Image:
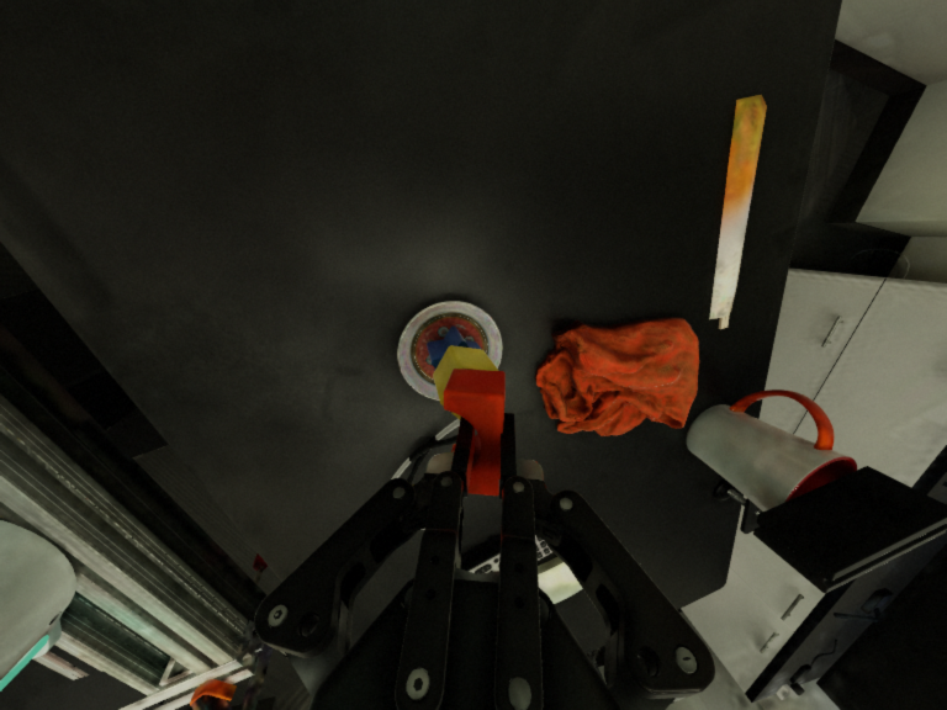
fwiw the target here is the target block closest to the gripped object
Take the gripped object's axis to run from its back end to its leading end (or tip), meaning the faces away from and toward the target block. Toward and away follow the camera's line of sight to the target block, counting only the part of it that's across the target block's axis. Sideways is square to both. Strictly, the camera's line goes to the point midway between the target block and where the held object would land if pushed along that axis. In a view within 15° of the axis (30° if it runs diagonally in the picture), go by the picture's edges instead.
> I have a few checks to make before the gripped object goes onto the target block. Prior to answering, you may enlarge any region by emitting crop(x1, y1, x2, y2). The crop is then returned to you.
crop(400, 350, 570, 520)
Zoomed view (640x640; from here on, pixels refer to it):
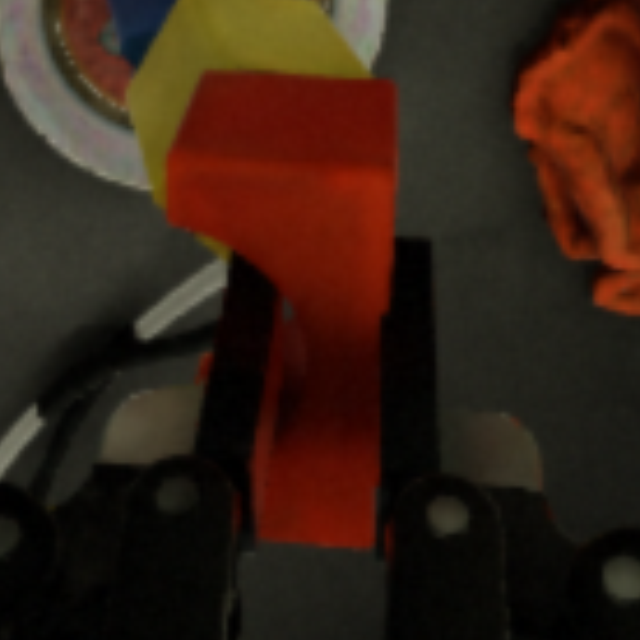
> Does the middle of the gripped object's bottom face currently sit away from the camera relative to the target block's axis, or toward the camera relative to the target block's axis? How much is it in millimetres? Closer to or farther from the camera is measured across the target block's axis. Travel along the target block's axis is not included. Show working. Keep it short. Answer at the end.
Leading end at (293, 249), target block at (281, 173)
Gap along the axis ≈ 8.9 mm
Pushed straight on, it lands at (279, 220)
Its miss has a component of 41.2 px away from the camera
Scale that way ≈ 5.19 px/mm
Offset = 41.2 / 5.19 = 7.9 mm
Answer: away, 7.9 mm
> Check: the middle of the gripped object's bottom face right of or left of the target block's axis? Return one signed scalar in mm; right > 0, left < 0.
-3.6
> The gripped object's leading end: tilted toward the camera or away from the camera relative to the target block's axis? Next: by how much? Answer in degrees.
away, 10 deg
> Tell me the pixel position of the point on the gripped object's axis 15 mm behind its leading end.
(285, 304)
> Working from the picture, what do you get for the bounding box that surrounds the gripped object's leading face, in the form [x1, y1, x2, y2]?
[200, 66, 397, 415]
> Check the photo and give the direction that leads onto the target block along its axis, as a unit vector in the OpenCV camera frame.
[-0.24, -0.36, 0.90]
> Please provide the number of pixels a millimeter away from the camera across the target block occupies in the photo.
5.3
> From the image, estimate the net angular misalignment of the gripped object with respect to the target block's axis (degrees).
20 deg
